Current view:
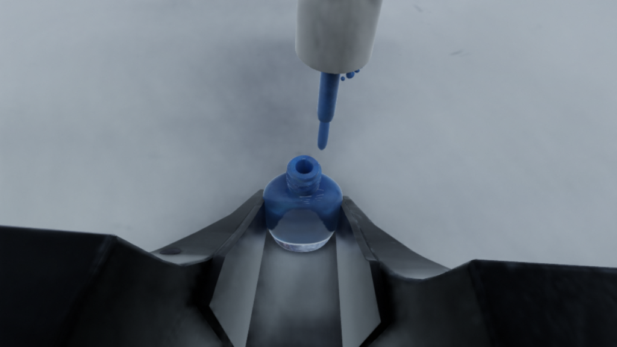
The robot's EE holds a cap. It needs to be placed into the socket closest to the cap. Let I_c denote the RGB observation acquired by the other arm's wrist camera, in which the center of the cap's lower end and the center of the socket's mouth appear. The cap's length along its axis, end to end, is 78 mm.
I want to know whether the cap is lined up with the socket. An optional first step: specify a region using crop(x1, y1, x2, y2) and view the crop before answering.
crop(210, 60, 390, 240)
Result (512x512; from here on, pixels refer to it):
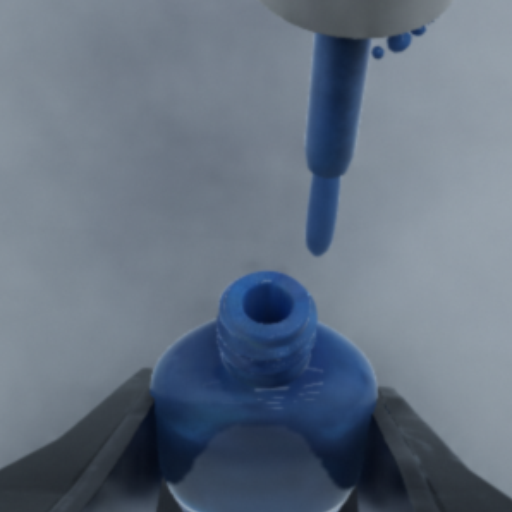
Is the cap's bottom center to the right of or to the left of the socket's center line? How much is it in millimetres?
5.2 mm right
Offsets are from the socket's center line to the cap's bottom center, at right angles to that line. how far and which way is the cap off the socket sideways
5.2 mm right
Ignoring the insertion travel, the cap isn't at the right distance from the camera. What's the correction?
Move it farther from the camera.
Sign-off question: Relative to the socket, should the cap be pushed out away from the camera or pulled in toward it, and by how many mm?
Out away from the camera, 4.8 mm
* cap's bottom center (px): (317, 251)
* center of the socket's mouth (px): (267, 302)
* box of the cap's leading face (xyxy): [304, 241, 330, 261]
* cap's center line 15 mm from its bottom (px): (329, 151)
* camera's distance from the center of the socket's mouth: 11.5 cm
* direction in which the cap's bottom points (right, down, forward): [-0.04, 0.57, 0.82]
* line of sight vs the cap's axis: 39 degrees
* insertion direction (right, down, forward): [-0.05, 0.58, 0.81]
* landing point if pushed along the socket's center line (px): (306, 337)
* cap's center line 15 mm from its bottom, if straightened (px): (329, 148)
